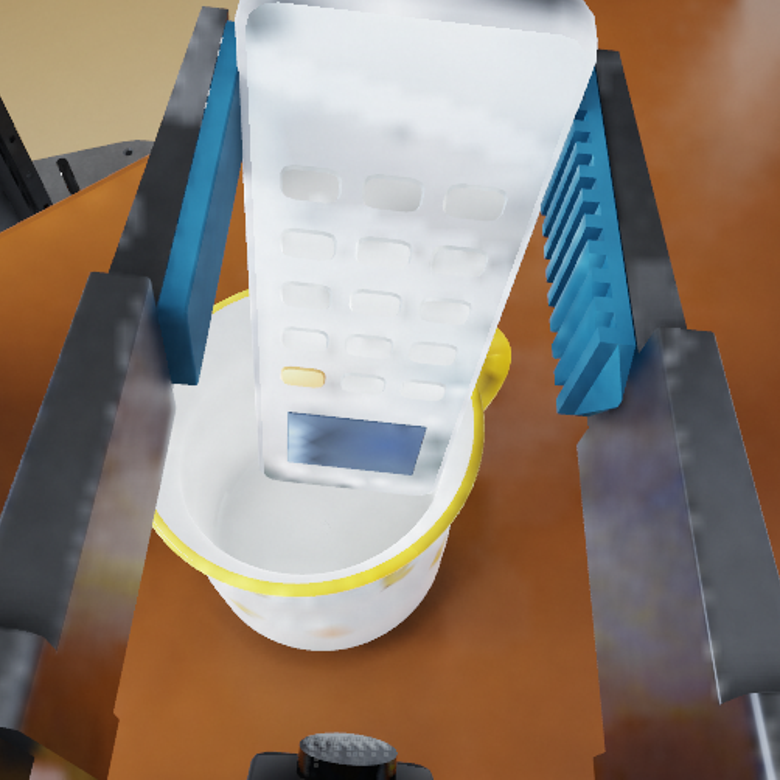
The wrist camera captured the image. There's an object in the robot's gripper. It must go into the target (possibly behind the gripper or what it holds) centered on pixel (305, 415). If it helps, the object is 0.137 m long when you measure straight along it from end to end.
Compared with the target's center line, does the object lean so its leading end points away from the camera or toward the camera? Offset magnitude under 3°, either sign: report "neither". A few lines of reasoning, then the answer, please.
Leading end at (348, 469)
50 mm back along its center line: (364, 365)
If it were straight, that would be at (336, 364)
The difference has a component of 4.6 px toward the camera
At about 4.12 px/mm, that's 4.6 / 4.12 = 1.1 mm
Its tail end leans asin(1.1 / 50) = 1° that way, so its leading end points away from the camera
Final answer: neither

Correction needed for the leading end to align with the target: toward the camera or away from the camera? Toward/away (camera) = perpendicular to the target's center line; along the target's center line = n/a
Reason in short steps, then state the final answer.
Leading end at (348, 469), target at (305, 415)
Gap along the axis ≈ 16.2 mm
Pushed straight in, it lands at (351, 495)
Its miss has a component of 85.9 px toward the camera
Scale that way ≈ 3.23 px/mm
Offset = 85.9 / 3.23 = 26.6 mm
Final answer: away

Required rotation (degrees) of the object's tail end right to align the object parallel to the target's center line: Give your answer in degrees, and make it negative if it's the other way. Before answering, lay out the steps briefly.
Leading end at (348, 469)
50 mm back along its center line: (364, 365)
If it were straight, that would be at (336, 364)
The difference has a component of 26.8 px right
At about 4.86 px/mm, that's 26.8 / 4.86 = 5.5 mm
Its tail end leans asin(5.5 / 50) = 6° that way, so its leading end points left
Final answer: -6
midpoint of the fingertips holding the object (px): (404, 82)
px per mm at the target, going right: 3.5
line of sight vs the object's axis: 25°
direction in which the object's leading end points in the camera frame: [-0.07, 0.56, 0.82]
